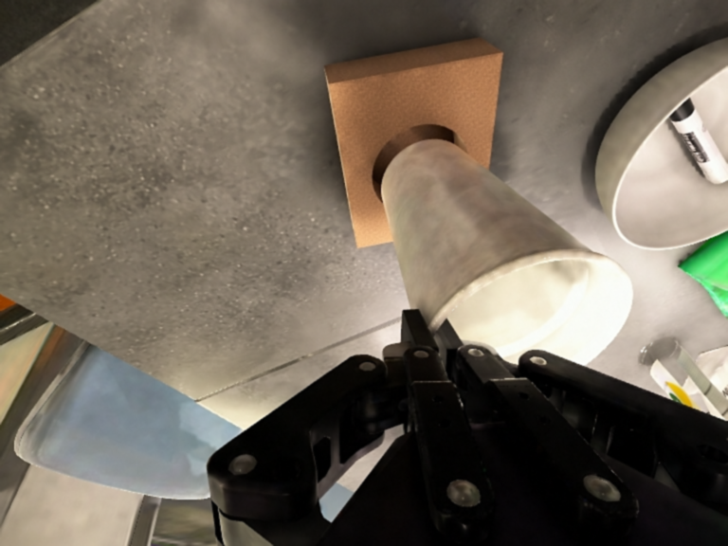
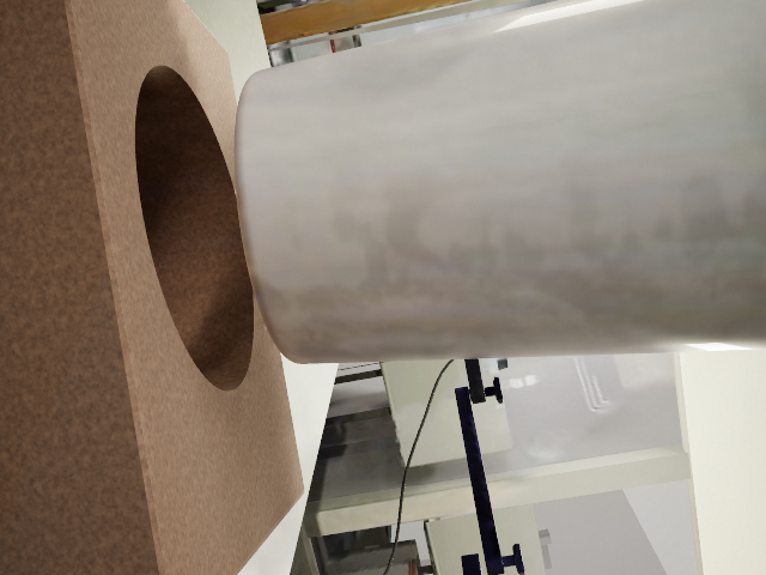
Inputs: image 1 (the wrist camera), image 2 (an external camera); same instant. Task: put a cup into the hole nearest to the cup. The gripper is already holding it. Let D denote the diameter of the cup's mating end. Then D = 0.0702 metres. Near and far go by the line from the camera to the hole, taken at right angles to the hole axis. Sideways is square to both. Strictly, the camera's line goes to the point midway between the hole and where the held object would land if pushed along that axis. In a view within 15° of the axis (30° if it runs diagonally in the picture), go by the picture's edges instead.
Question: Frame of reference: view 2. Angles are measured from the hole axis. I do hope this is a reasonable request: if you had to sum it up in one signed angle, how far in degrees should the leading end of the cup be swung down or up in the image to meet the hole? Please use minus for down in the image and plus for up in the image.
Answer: -4°
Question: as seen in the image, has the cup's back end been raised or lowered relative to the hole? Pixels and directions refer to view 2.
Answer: it's been lowered.
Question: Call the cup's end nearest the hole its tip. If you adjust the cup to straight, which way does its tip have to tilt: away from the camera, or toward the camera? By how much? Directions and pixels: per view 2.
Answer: Toward the camera, 2 degrees
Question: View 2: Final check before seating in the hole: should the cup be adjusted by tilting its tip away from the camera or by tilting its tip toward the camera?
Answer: It should be adjusted by tilting its tip 2° toward the camera.
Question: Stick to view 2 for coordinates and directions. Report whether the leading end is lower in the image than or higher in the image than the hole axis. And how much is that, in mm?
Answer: 1 mm lower
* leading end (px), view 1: (425, 183)
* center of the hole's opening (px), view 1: (420, 172)
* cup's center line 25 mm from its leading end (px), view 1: (436, 200)
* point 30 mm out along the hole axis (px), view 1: (431, 194)
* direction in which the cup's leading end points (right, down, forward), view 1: [-0.17, -0.63, 0.76]
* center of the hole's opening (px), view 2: (204, 230)
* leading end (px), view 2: (276, 220)
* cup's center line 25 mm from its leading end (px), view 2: (385, 206)
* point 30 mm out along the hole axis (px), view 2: (333, 204)
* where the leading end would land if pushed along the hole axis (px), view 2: (206, 234)
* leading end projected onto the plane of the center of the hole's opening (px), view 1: (419, 172)
